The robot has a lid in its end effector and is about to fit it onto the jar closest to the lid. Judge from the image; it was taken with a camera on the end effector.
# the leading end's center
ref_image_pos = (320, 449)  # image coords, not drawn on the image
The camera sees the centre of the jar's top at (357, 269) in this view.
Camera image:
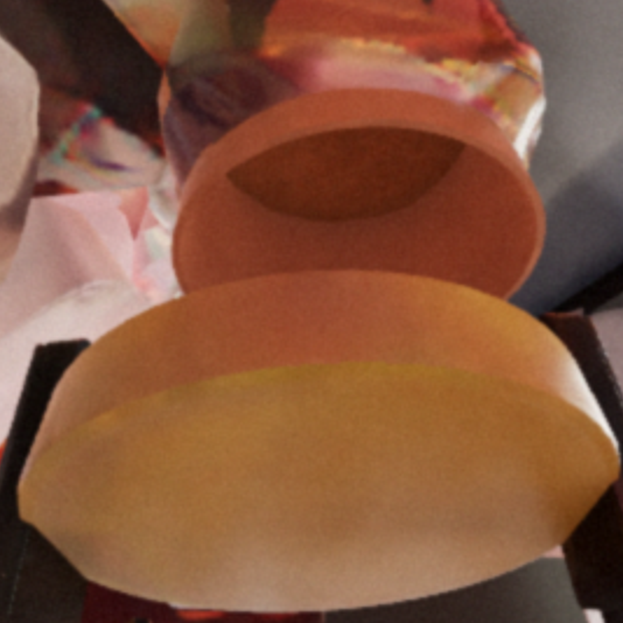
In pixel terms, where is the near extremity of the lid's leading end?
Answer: (291, 272)
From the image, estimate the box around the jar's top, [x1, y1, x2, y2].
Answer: [170, 118, 545, 357]
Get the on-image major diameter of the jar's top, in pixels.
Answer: 376 px
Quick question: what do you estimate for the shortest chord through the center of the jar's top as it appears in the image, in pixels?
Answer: 236 px
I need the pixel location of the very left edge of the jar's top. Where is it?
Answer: (177, 283)
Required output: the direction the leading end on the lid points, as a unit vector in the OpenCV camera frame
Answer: [-0.05, -0.63, 0.78]
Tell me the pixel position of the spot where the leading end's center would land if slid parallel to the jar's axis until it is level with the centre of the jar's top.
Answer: (313, 272)
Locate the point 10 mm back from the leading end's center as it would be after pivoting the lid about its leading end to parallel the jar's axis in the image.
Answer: (323, 523)
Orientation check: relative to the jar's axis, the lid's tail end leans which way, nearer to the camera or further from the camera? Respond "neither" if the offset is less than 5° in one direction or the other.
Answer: Nearer
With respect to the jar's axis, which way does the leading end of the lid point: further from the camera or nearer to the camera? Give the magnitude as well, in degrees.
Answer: Further, 7°
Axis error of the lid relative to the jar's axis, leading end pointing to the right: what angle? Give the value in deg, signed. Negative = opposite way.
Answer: -1
